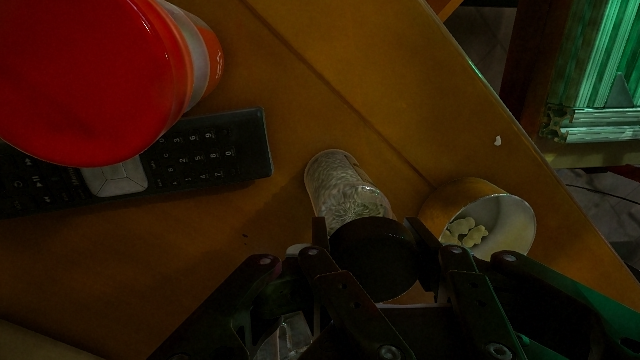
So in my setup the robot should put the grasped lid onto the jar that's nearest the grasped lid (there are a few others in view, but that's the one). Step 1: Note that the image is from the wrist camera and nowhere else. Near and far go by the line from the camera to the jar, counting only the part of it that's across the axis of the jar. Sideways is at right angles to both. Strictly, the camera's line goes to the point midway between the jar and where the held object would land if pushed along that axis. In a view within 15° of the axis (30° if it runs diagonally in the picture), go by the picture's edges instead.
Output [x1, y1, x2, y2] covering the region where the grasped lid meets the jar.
[260, 150, 430, 320]
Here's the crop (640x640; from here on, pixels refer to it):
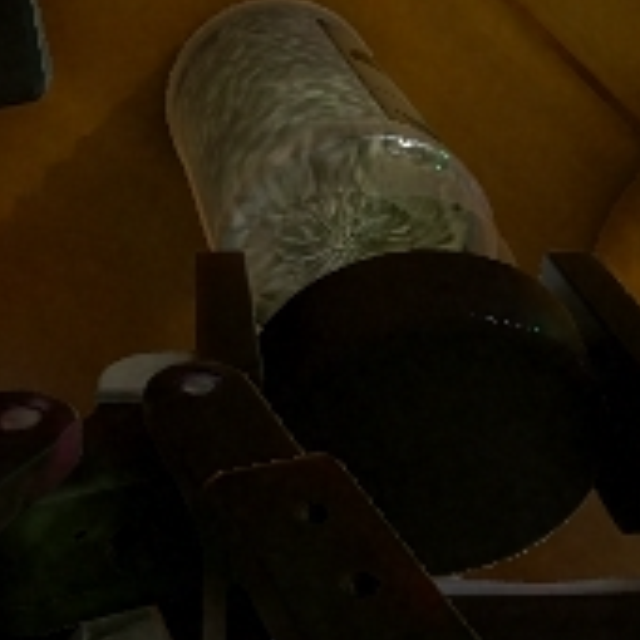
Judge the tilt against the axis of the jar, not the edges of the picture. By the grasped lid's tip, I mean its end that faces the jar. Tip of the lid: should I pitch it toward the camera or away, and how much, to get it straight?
Away, 3°
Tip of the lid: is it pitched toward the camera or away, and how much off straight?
Toward, 3°
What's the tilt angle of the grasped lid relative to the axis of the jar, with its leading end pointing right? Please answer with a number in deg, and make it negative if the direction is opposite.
+10
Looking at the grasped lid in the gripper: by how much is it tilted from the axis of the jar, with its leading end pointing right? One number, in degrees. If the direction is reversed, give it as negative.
+10
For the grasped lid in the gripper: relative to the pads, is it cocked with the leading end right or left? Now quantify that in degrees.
0 degrees
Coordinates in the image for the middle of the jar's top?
[362, 269]
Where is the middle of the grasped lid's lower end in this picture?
[411, 386]
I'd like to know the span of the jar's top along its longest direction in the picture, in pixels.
285 px
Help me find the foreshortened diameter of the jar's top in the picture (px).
237 px
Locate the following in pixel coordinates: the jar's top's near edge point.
[303, 157]
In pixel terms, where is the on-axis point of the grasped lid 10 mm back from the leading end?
[425, 442]
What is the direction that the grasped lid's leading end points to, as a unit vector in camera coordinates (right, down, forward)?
[-0.03, -0.50, 0.87]
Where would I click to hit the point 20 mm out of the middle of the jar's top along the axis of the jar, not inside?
[400, 342]
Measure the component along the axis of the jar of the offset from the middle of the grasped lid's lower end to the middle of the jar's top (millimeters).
29.3 mm
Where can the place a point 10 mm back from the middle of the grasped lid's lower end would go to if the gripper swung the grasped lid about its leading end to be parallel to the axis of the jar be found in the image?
[436, 433]
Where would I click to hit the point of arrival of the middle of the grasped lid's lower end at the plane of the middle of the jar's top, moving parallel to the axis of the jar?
[354, 273]
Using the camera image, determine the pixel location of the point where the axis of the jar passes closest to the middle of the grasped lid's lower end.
[421, 381]
